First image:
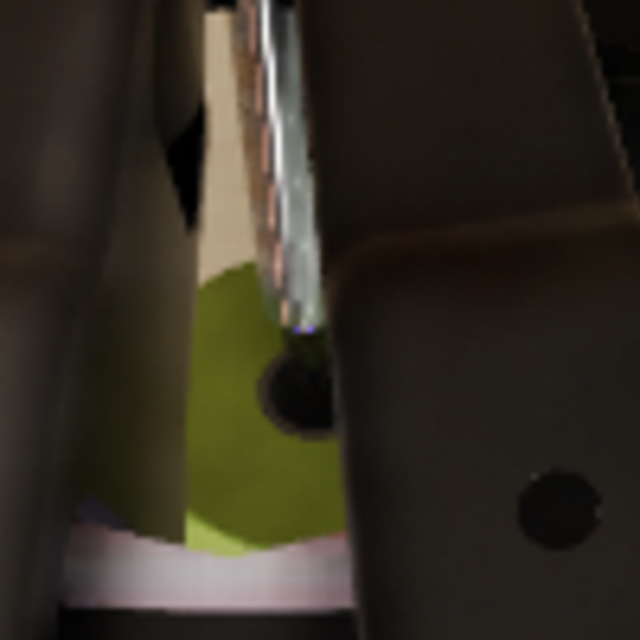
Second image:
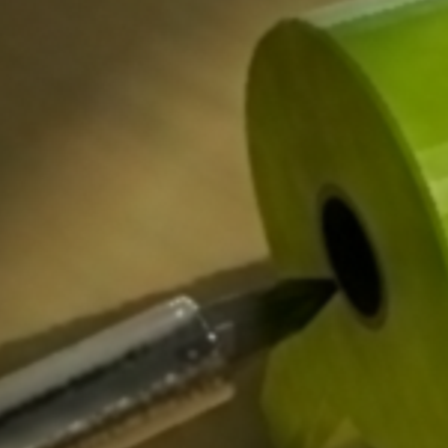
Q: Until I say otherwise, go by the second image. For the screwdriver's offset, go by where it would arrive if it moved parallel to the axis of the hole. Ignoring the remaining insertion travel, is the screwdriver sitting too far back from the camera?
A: Yes.
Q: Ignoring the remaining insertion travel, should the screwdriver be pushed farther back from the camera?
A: No.
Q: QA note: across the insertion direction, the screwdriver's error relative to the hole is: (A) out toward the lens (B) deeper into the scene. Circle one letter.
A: B
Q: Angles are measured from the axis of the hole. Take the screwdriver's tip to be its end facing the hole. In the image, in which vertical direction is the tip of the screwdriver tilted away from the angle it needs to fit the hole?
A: Up
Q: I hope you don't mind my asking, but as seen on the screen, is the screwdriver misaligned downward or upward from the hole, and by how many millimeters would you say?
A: Downward, 2 mm
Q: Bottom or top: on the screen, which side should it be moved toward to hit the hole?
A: top
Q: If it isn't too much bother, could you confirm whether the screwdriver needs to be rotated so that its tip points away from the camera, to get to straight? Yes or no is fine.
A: Yes
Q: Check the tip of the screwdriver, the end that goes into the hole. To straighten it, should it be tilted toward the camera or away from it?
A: Away from it
